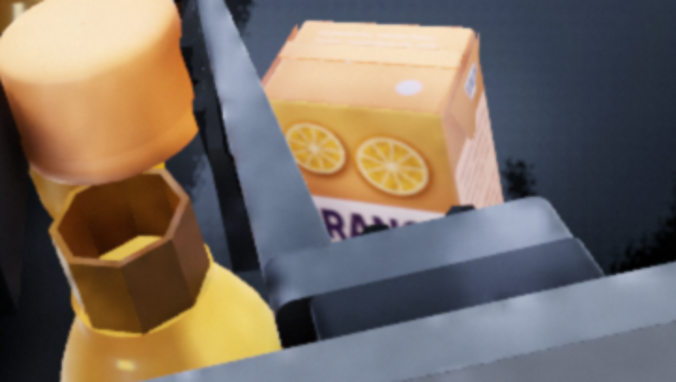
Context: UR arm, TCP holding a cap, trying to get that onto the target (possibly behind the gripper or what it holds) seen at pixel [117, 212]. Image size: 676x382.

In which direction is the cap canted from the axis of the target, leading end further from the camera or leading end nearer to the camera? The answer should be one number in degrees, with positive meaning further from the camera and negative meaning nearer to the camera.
-1

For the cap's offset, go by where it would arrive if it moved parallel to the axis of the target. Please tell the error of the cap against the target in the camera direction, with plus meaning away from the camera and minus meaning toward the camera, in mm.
-5.2 mm

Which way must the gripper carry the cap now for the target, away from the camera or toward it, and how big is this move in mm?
Away from the camera, 5.2 mm.

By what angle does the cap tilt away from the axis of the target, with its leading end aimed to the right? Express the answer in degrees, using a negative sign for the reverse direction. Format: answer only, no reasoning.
0

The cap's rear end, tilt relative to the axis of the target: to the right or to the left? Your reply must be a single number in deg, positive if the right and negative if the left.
0

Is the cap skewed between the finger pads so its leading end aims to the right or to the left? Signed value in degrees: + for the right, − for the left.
2
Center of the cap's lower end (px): (115, 122)
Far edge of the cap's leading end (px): (98, 77)
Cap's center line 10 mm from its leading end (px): (98, 71)
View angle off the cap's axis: 57°
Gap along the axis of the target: 21.3 mm
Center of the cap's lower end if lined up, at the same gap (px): (83, 115)
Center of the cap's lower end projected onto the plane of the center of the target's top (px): (148, 222)
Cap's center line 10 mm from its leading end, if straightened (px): (98, 72)
